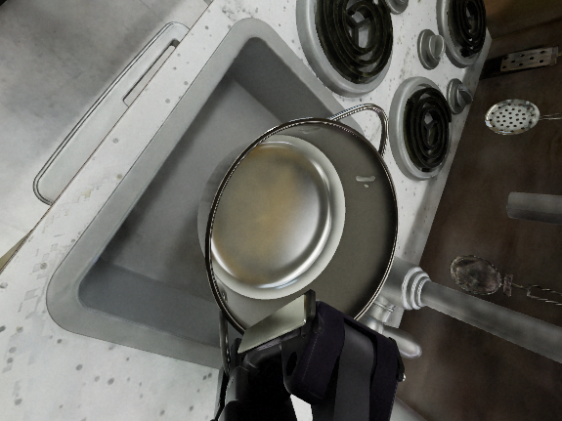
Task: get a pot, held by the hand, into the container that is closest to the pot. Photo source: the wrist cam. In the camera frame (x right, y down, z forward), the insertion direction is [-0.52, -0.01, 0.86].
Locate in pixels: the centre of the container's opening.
(258, 199)
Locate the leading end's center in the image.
(271, 212)
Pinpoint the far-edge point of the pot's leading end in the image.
(323, 226)
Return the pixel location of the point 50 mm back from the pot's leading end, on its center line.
(308, 228)
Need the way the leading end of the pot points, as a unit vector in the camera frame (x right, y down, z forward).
[-0.40, -0.02, 0.91]
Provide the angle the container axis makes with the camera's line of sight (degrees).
32 deg
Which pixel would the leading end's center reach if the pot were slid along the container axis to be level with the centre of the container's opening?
(261, 209)
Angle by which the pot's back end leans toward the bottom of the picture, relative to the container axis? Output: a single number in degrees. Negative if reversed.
3
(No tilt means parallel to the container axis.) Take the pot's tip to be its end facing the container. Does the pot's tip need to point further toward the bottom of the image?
Yes
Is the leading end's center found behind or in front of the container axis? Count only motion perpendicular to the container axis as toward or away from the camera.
Behind
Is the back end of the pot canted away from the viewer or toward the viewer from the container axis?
Toward
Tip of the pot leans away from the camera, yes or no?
Yes
